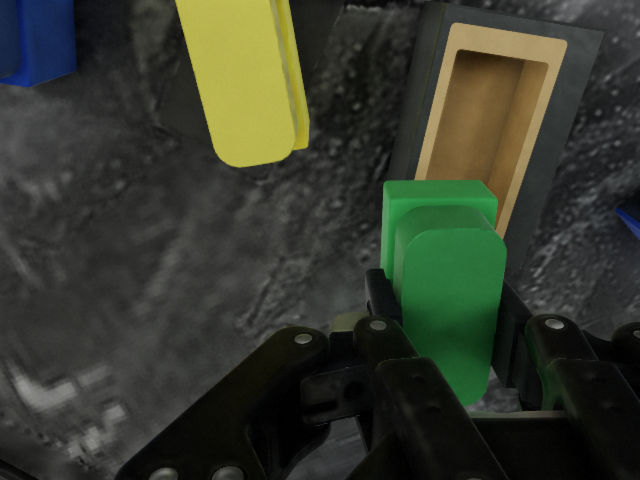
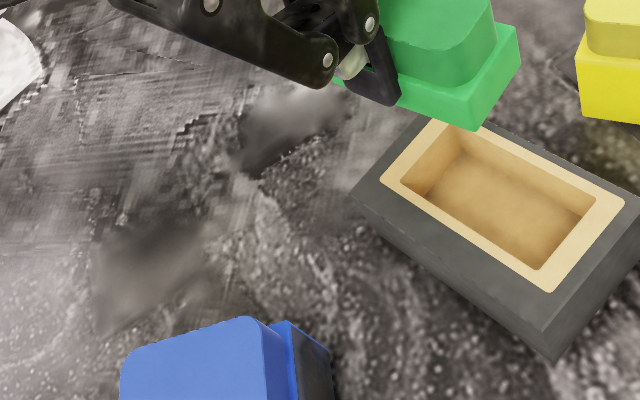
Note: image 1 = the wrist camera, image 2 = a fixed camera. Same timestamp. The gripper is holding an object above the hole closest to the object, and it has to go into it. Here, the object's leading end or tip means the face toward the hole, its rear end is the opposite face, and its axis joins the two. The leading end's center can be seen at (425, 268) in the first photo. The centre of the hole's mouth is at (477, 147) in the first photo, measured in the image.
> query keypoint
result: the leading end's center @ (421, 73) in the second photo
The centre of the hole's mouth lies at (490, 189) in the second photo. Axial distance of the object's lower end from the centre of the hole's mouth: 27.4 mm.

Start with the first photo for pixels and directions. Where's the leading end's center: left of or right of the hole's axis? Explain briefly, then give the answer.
Leading end at (425, 268), hole at (477, 147)
Gap along the axis ≈ 27.4 mm
Pushed straight in, it lands at (412, 234)
Its miss has a component of 55.4 px left
Scale that way ≈ 2.66 px/mm
Offset = 55.4 / 2.66 = 20.8 mm
Final answer: Left

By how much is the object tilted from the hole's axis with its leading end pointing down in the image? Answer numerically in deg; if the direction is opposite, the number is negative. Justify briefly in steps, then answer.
Leading end at (425, 268)
30 mm back along its center line: (444, 315)
If it were straight, that would be at (445, 318)
The difference has a component of 3.0 px up in the image
At about 2.91 px/mm, that's 3.0 / 2.91 = 1.0 mm
Its rear end leans asin(1.0 / 30) = 2° that way, so its leading end points down in the image
Final answer: +2

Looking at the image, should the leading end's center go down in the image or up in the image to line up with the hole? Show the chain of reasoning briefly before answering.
Leading end at (425, 268), hole at (477, 147)
Gap along the axis ≈ 27.4 mm
Pushed straight in, it lands at (412, 234)
Its miss has a component of 86.8 px down in the image
Scale that way ≈ 2.52 px/mm
Offset = 86.8 / 2.52 = 34.4 mm
Final answer: Up

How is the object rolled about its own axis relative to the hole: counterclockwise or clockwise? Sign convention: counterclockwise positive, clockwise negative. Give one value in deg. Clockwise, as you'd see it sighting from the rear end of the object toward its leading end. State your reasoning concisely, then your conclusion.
Across its leading end, its midline runs from (380, 268) to (471, 267)
Matched to the hole, that would run from (380, 261) to (470, 274)
So it's rolled about 9° counterclockwise
Final answer: +9

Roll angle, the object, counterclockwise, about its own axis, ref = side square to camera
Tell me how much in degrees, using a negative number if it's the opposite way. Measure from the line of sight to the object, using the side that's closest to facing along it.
-23
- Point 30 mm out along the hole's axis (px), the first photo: (504, 174)
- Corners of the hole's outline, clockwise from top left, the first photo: (457, 48), (549, 63), (494, 232), (414, 221)
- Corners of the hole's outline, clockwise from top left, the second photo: (451, 121), (598, 198), (537, 272), (398, 181)
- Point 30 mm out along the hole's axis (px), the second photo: (472, 144)
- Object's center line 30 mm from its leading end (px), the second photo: (399, 14)
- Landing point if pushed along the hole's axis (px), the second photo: (440, 116)

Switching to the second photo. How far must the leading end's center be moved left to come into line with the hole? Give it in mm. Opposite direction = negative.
-6.7
